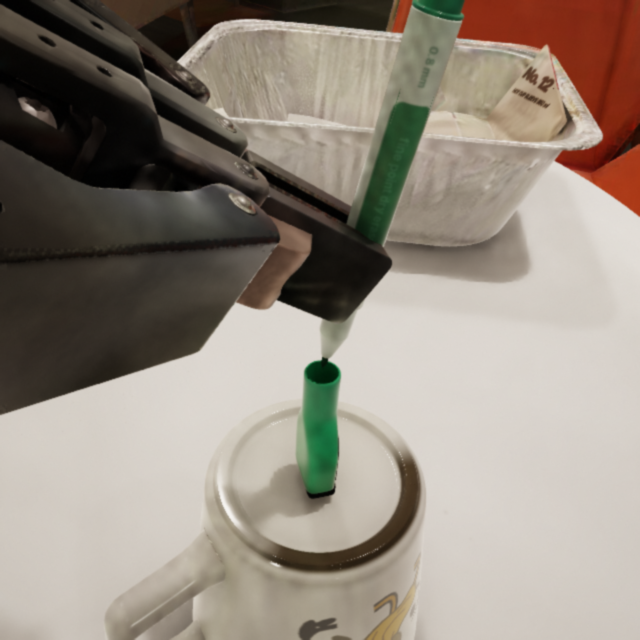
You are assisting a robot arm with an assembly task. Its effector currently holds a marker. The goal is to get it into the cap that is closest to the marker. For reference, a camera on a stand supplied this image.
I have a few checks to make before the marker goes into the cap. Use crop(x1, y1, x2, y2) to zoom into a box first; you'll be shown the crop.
crop(270, 320, 370, 420)
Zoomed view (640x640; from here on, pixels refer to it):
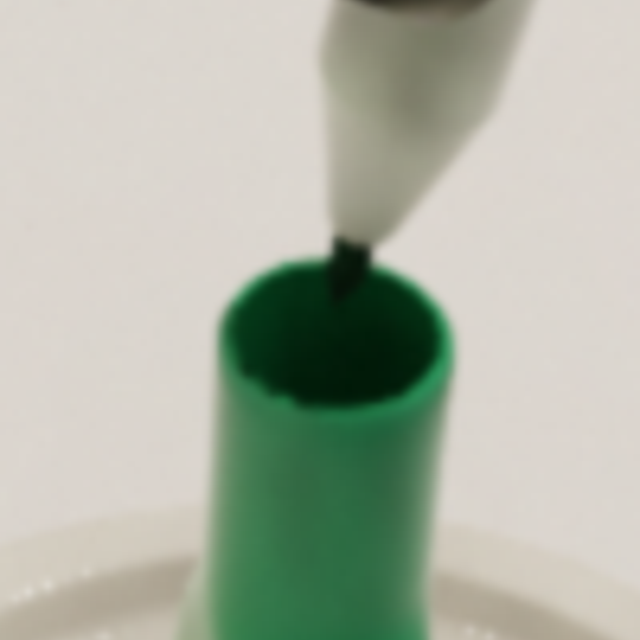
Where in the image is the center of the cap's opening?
[336, 334]
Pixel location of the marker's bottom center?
[334, 306]
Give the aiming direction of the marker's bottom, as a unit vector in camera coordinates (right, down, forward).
[-0.23, 0.77, 0.60]
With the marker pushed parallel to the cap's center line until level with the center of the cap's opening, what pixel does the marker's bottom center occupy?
[332, 330]
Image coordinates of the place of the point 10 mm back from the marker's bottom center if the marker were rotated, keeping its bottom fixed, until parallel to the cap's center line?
[348, 136]
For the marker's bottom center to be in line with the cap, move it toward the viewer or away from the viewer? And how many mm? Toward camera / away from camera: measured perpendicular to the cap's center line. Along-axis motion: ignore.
0 mm
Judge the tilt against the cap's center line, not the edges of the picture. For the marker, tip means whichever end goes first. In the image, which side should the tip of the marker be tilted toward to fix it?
Right
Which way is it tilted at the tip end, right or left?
left
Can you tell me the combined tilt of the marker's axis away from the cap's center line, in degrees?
10
